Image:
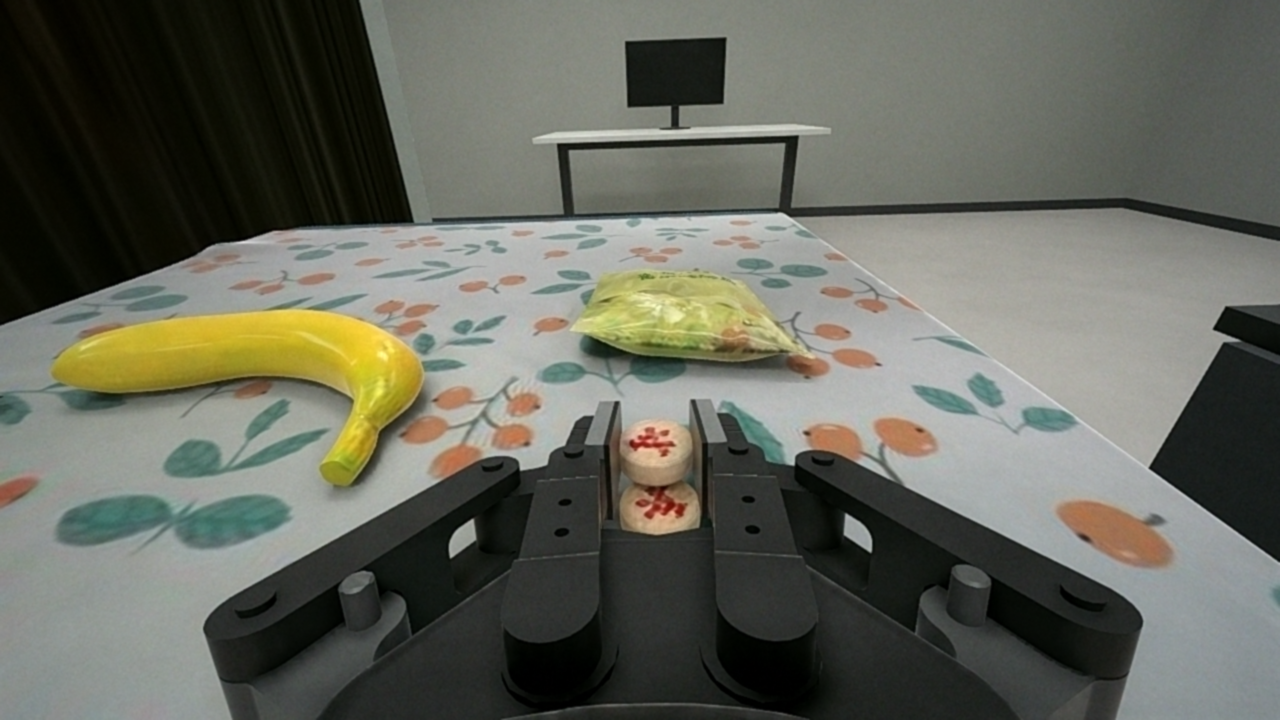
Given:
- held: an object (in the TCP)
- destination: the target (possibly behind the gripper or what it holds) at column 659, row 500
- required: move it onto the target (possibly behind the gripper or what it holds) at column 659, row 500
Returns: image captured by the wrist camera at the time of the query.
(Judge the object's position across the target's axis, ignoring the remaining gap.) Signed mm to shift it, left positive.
-0.8 mm
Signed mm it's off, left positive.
0.8 mm
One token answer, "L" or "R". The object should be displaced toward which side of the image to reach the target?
R
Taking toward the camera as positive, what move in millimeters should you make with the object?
14.6 mm
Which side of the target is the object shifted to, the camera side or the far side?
The far side, 14.6 mm.
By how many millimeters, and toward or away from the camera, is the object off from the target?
14.6 mm away from the camera.
